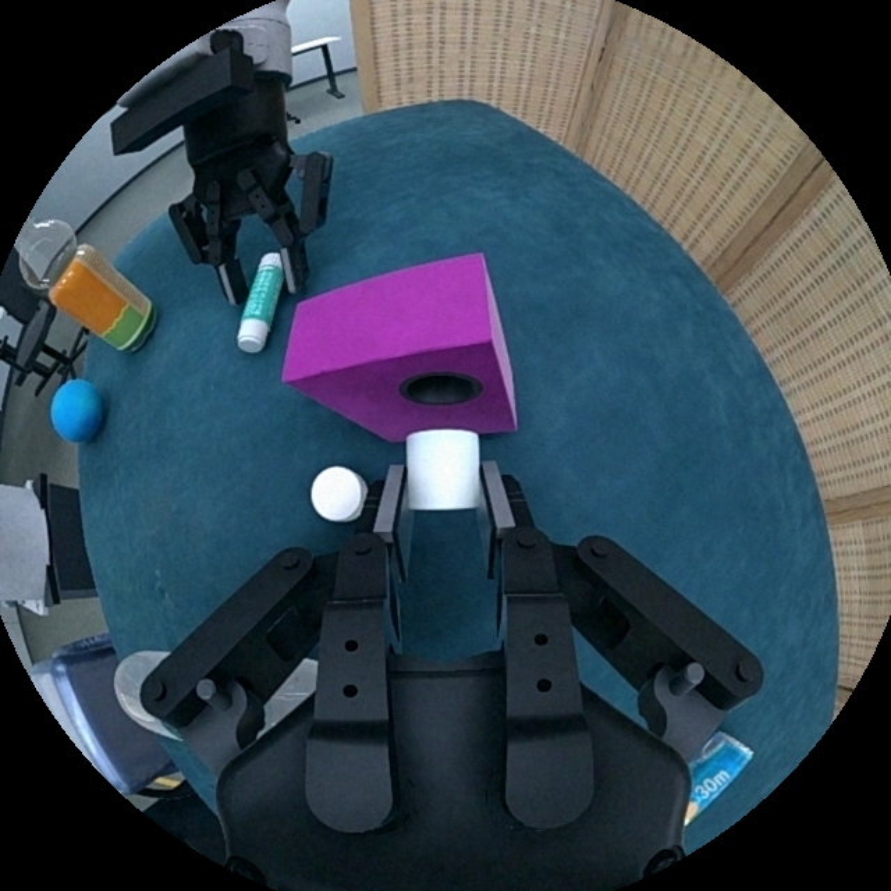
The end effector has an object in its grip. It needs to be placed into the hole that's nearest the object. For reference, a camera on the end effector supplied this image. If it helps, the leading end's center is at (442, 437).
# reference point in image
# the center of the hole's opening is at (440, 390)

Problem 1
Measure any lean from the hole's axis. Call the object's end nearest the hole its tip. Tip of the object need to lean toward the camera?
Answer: No
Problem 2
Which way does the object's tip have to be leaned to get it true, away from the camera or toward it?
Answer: Away
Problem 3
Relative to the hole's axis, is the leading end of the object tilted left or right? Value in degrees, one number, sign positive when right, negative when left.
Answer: 0
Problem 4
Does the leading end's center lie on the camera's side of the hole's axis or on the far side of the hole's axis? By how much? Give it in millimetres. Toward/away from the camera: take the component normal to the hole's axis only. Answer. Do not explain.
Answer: Camera's side, 1.6 mm
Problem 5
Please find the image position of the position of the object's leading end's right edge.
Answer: (477, 436)
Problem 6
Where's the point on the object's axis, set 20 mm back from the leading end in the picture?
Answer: (444, 494)
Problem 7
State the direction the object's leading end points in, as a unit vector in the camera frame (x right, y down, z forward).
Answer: [-0.03, -0.99, 0.17]
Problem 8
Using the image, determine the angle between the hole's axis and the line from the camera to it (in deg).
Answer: 67°
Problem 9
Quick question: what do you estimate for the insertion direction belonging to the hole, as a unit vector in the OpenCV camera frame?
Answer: [-0.02, -0.97, 0.24]
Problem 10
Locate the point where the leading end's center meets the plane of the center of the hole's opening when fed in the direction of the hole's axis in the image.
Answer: (441, 388)
